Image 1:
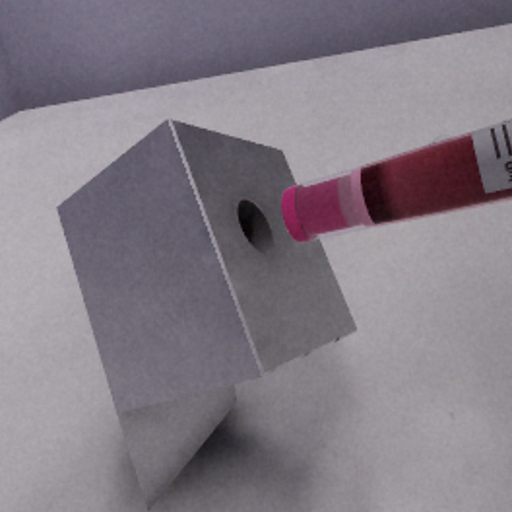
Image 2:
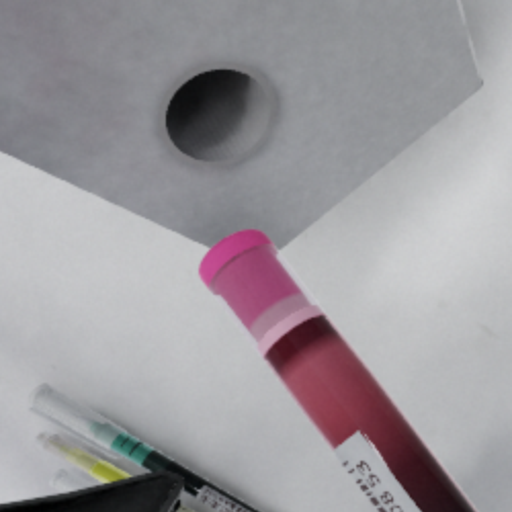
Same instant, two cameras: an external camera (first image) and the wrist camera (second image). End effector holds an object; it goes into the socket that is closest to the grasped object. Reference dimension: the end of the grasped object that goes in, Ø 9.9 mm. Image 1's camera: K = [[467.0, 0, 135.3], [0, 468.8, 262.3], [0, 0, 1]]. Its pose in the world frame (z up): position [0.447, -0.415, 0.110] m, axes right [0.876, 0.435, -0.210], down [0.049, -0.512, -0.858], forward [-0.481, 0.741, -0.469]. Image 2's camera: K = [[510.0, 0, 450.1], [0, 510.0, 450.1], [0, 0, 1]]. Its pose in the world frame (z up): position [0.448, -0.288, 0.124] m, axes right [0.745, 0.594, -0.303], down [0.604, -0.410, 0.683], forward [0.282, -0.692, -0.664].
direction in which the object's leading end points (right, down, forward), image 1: [-0.76, 0.18, 0.63]
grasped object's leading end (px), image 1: (291, 216)
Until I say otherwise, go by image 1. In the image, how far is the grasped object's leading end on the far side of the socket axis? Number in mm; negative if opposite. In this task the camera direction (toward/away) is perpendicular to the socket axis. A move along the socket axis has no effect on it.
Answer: -9
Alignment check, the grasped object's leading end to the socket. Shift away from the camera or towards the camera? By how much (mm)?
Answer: away, 9 mm
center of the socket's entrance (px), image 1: (255, 226)
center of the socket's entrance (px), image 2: (220, 119)
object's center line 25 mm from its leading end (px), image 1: (463, 172)
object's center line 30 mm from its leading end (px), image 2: (379, 445)
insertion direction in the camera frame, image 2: [-0.51, -0.86, 0.07]
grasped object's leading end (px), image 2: (231, 253)
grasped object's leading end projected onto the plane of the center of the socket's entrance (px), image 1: (239, 241)
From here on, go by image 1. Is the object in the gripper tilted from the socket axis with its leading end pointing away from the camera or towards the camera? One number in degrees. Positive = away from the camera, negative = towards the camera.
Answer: -1
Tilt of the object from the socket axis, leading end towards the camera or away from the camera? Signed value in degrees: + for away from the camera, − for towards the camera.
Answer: -1
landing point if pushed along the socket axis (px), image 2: (188, 179)
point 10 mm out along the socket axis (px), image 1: (299, 204)
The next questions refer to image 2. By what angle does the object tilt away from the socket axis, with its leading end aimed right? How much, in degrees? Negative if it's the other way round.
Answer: -7
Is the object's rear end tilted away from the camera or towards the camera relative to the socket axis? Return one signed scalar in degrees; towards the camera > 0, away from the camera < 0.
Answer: -9
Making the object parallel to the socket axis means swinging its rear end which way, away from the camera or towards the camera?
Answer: towards
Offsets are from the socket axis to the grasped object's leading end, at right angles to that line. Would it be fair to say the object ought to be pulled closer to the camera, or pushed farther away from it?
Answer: pulled
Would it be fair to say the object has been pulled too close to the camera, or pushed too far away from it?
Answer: pushed
